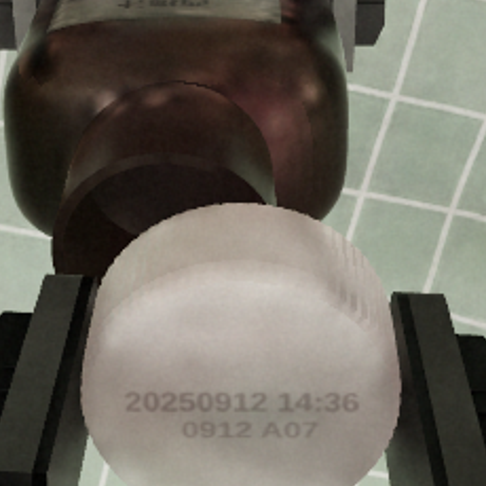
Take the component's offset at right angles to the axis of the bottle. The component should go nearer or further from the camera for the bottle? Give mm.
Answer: Nearer, 1.9 mm.

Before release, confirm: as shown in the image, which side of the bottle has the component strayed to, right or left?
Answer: Right

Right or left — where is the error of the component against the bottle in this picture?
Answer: Right

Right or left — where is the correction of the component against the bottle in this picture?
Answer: Left
